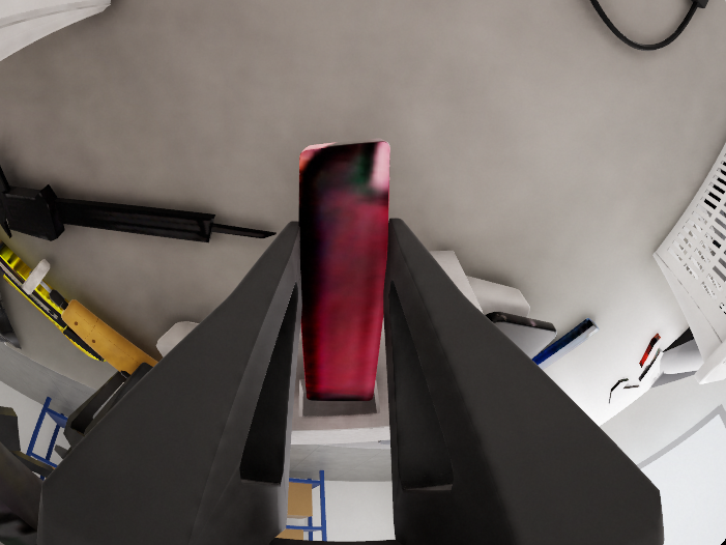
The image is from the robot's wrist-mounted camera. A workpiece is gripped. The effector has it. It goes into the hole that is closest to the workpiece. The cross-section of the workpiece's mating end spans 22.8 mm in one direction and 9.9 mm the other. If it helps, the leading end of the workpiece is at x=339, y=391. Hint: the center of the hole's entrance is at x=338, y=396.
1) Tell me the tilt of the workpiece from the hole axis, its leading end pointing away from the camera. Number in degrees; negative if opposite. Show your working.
If it were straight, the workpiece would be seen about 28° from end-on
It's seen about 41° from end-on
Its rear end leans 41 - 28 = 13° farther from the camera, so its leading end points closer to the camera
Final answer: -13
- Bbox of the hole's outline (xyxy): [298, 376, 380, 416]
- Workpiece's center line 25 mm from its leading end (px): x=339, y=338
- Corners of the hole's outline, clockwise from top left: x=299, y=379, x=375, y=376, x=380, y=413, x=298, y=416
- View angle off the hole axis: 27°
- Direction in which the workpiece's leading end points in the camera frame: [-0.03, 0.92, 0.40]
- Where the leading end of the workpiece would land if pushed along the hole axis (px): x=340, y=396
